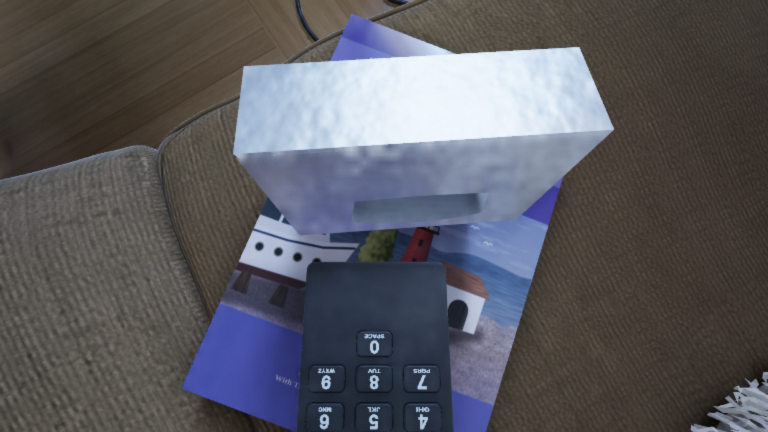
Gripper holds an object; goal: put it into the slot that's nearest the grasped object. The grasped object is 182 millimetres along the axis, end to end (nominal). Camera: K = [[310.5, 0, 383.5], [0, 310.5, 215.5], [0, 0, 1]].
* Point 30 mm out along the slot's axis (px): (429, 295)
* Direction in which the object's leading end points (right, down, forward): [0.00, -0.96, 0.27]
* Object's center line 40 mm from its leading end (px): (376, 393)
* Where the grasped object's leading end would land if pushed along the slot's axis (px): (373, 216)

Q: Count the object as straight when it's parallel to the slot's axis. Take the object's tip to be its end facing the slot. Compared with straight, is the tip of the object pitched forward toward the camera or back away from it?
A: The tip is pitched forward toward the camera.

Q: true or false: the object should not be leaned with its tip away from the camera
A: false
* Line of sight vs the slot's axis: 68 degrees
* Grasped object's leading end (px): (377, 263)

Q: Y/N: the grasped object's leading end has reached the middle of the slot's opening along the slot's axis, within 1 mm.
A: No
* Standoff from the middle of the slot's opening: 17.5 mm
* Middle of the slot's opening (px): (418, 210)
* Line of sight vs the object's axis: 83 degrees
